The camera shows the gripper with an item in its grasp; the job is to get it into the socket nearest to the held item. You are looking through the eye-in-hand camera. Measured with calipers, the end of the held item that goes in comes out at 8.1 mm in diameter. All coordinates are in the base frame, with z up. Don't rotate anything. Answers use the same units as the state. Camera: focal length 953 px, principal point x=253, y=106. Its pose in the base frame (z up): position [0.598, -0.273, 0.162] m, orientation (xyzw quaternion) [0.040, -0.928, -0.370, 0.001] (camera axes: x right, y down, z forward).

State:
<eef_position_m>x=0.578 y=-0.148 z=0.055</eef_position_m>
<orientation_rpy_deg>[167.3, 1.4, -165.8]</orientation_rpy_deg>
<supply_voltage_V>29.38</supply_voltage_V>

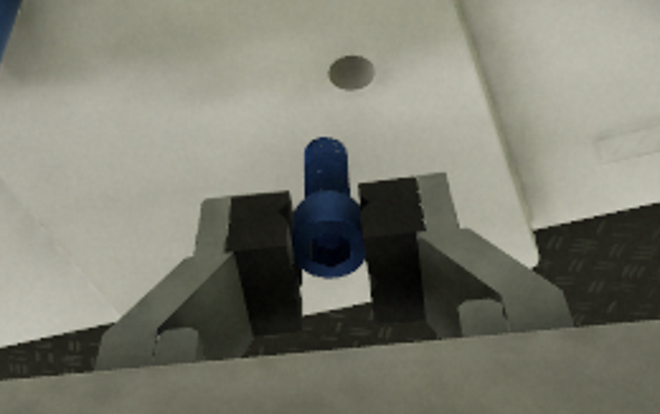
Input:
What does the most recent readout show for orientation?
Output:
[167.3, 1.4, -165.8]

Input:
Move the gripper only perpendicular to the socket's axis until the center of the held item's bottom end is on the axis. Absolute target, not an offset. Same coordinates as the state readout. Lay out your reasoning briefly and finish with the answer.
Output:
Now at x=0.578 y=-0.148 z=0.055
Move by x=-0.005 y=-0.006 z=0.000
x: 0.578 - 0.005 = 0.573
y: -0.148 - 0.006 = -0.154
z: 0.055 + 0.000 = 0.055
Answer: x=0.573 y=-0.154 z=0.055
